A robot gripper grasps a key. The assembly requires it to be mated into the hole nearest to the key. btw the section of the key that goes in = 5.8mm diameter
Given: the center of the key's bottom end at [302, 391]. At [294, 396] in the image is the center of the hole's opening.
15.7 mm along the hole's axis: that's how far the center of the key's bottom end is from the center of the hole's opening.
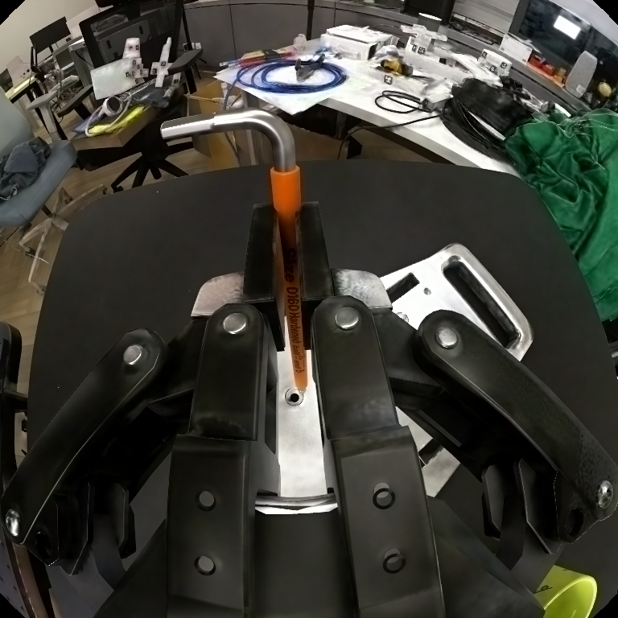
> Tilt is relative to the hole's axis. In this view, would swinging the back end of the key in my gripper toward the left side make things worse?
Yes
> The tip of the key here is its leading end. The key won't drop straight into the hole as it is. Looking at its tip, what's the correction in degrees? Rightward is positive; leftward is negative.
-2°
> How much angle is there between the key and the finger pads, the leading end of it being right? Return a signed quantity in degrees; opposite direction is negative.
-1
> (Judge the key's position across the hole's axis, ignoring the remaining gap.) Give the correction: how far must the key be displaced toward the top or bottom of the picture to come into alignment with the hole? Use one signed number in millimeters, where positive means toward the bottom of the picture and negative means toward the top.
+2.1 mm
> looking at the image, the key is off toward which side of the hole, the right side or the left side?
the right side
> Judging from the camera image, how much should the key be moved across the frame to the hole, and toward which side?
5.3 mm toward the left
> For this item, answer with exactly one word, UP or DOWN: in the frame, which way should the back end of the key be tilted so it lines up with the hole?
DOWN
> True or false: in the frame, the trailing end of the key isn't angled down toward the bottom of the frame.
True
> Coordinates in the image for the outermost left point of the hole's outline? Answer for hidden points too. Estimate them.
[285, 396]
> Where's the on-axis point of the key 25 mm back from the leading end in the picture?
[300, 373]
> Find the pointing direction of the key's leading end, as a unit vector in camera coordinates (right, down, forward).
[0.02, 0.63, 0.78]
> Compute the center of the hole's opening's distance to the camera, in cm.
20.2 cm
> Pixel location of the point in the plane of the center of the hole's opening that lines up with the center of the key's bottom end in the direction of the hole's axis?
[302, 393]
